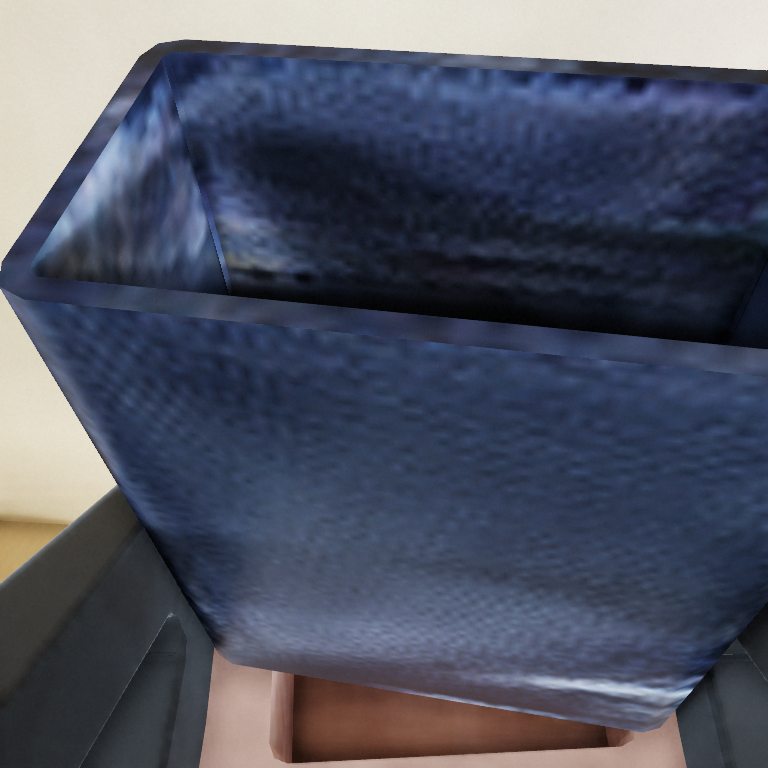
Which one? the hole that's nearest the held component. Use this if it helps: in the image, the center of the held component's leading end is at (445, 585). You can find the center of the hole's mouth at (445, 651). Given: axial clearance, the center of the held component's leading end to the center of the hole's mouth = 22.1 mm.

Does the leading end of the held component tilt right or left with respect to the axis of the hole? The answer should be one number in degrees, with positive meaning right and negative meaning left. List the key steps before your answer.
Leading end at (445, 585)
50 mm back along its center line: (463, 190)
If it were straight, that would be at (452, 230)
The difference has a component of 10.0 px right
At about 19.58 px/mm, that's 10.0 / 19.58 = 0.5 mm
Its rear end leans asin(0.5 / 50) = 1° that way, so its leading end points left
Answer: -1

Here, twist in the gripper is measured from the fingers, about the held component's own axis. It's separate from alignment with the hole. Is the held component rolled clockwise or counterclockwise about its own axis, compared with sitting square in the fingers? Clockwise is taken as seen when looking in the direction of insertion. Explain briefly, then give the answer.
Across its leading end, its midline runs from (245, 555) to (660, 616)
Square in the fingers, that would run from (239, 586) to (656, 584)
So it's rolled about 9° clockwise
Answer: clockwise

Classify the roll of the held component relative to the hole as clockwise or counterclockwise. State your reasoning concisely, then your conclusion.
Across its leading end, its midline runs from (245, 555) to (660, 616)
Matched to the hole, that would run from (238, 595) to (654, 574)
So it's rolled about 12° clockwise
Answer: clockwise

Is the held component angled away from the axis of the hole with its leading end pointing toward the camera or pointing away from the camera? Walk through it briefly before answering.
If it were straight, the held component would be seen about 20° from end-on
It's seen about 24° from end-on
Its rear end leans 24 - 20 = 4° away from the camera, so its leading end points toward the camera
Answer: toward
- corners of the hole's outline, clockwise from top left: (276, 570), (601, 551), (640, 745), (268, 764)
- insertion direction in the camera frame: [0.06, 0.57, 0.82]
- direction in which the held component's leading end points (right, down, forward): [0.04, 0.61, 0.79]
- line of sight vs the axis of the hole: 16°
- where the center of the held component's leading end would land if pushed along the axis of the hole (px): (444, 648)
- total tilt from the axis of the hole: 4°
